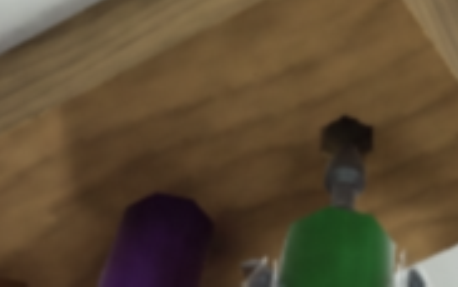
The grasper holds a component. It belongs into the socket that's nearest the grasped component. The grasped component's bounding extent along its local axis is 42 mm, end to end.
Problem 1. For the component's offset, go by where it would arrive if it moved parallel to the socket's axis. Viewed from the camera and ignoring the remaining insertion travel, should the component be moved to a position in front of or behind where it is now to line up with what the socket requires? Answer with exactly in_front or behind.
behind
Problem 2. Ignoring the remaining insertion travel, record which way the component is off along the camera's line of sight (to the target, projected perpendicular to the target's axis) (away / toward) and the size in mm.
Toward, 2.3 mm
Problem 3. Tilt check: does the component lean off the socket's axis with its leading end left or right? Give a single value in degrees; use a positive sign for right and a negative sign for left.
1
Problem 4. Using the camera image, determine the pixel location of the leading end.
(348, 147)
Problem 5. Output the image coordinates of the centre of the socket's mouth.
(346, 140)
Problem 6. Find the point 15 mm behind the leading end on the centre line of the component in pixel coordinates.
(339, 241)
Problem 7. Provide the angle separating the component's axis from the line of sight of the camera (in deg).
39°
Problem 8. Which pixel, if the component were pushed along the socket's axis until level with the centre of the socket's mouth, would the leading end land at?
(349, 125)
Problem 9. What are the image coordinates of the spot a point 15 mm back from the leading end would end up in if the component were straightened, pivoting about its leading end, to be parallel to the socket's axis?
(342, 242)
